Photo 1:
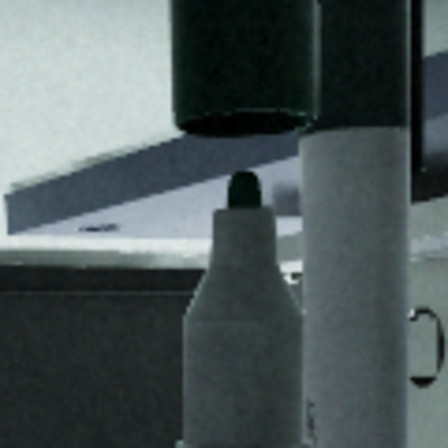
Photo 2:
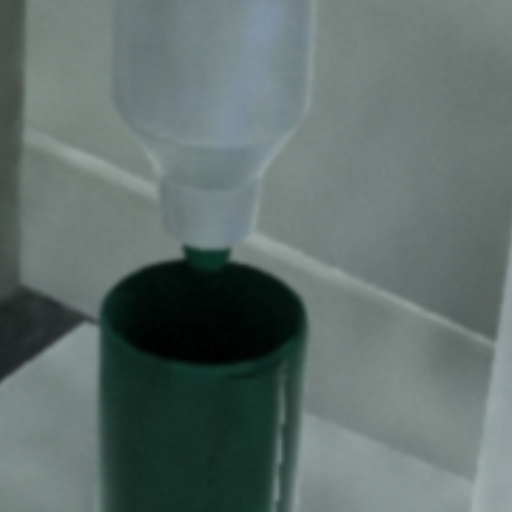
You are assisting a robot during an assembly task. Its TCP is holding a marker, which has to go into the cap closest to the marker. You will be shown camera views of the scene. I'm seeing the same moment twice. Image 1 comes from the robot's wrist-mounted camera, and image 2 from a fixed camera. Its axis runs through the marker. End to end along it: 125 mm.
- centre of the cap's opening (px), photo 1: (245, 123)
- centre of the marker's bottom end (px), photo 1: (244, 170)
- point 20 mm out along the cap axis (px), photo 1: (251, 310)
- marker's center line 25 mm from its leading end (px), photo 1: (245, 398)
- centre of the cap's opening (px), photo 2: (206, 312)
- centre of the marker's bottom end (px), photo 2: (206, 265)
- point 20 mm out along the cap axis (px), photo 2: (222, 95)
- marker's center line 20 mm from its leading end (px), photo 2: (214, 47)
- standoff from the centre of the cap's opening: 5 mm
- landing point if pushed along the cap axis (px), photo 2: (203, 316)
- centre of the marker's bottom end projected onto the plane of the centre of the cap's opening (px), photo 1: (242, 124)
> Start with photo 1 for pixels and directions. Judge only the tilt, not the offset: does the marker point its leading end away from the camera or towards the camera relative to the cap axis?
towards
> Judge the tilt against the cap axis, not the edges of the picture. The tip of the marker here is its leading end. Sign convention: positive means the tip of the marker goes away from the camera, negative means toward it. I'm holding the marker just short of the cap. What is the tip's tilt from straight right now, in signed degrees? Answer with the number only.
-3
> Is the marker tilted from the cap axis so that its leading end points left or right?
right
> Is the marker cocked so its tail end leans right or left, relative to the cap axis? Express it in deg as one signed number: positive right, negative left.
-2
